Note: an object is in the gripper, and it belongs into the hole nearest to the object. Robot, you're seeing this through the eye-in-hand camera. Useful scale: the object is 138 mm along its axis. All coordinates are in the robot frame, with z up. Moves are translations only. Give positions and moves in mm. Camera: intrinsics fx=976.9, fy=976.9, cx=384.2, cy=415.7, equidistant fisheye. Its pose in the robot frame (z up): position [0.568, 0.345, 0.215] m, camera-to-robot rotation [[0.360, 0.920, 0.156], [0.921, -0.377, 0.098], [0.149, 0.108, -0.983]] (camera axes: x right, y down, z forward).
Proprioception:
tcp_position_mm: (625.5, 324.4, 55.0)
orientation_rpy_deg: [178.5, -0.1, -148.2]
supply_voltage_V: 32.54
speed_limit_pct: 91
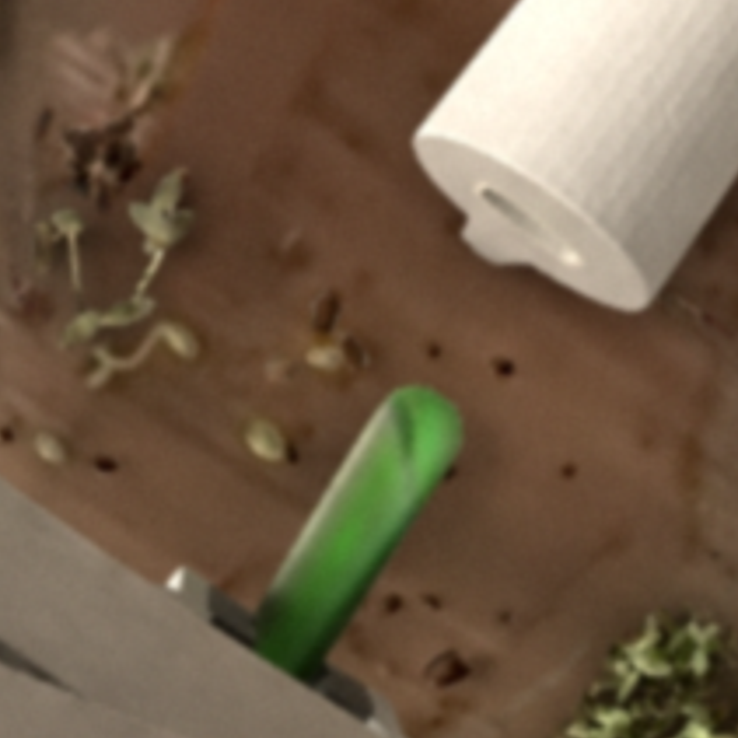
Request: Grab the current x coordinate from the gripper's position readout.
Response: 625.5
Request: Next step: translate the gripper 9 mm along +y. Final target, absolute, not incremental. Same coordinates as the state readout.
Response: (625.5, 333.4, 55.0)
